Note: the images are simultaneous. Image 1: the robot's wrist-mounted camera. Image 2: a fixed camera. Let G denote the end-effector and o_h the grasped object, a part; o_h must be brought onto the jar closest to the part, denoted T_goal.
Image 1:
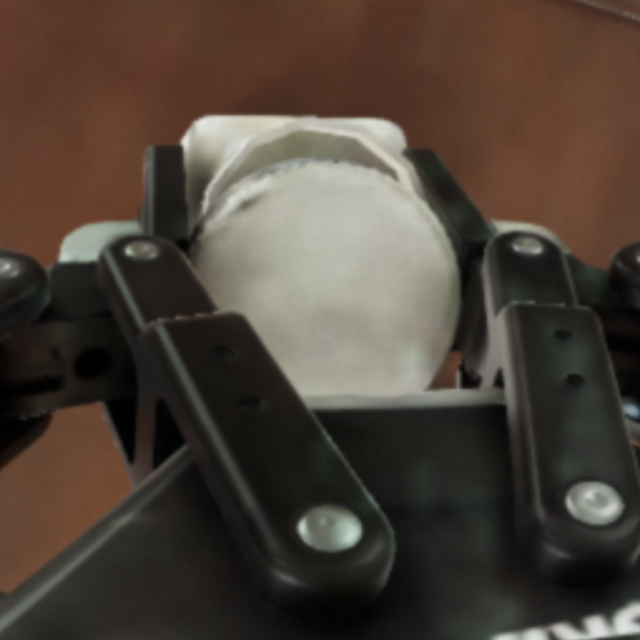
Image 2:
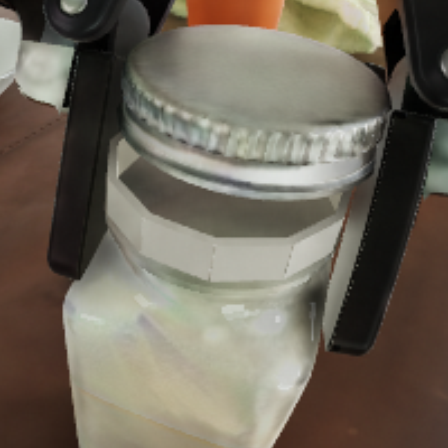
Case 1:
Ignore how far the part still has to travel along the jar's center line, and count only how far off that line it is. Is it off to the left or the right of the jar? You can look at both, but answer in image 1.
left

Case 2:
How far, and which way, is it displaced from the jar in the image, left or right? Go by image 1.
1.1 mm left

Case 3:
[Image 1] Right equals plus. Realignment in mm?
1.1 mm

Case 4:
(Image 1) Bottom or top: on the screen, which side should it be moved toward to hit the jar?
top
